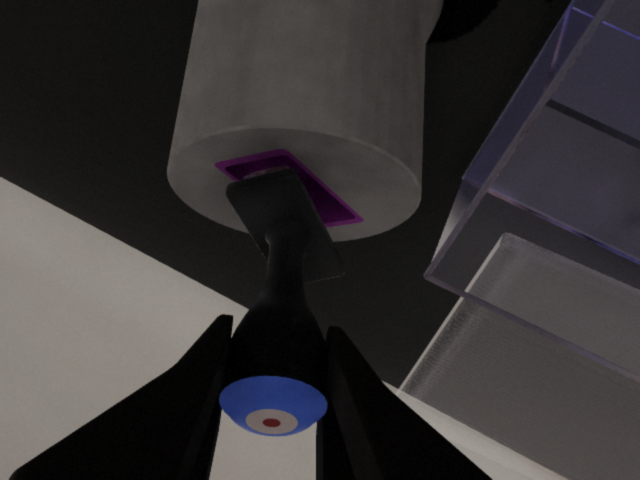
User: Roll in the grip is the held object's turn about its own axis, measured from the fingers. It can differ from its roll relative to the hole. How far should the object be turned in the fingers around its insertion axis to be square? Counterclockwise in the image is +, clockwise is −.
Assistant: -28°
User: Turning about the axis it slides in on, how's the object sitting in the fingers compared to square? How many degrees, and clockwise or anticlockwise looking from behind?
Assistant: 28 degrees anticlockwise
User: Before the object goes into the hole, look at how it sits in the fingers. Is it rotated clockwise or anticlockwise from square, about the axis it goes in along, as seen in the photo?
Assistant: It's rotated anticlockwise from square.
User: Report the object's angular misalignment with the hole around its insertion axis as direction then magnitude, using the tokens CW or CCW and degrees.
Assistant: CW 8
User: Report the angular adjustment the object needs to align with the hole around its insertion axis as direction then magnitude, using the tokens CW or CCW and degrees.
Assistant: CCW 8
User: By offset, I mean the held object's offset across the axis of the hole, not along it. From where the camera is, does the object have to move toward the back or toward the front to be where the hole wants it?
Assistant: back
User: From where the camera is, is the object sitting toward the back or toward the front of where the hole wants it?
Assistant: front
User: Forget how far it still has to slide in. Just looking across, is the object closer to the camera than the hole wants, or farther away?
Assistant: closer
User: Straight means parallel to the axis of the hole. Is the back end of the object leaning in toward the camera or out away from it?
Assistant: toward
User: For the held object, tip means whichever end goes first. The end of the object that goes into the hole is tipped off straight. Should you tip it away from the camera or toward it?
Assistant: toward
